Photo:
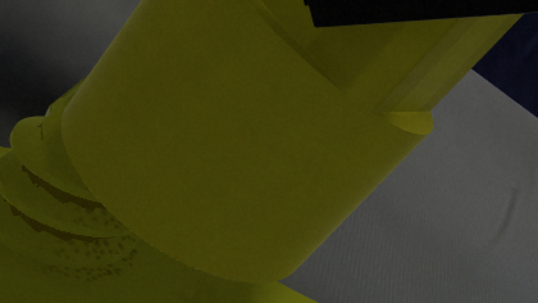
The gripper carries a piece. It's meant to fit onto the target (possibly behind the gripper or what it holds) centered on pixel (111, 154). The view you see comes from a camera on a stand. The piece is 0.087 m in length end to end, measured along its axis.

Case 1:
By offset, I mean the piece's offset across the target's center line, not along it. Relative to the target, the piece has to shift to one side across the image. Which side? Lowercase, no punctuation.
left

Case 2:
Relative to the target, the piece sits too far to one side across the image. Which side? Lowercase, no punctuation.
right

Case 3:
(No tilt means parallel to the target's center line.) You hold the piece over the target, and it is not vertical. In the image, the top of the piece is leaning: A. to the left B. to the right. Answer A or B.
B
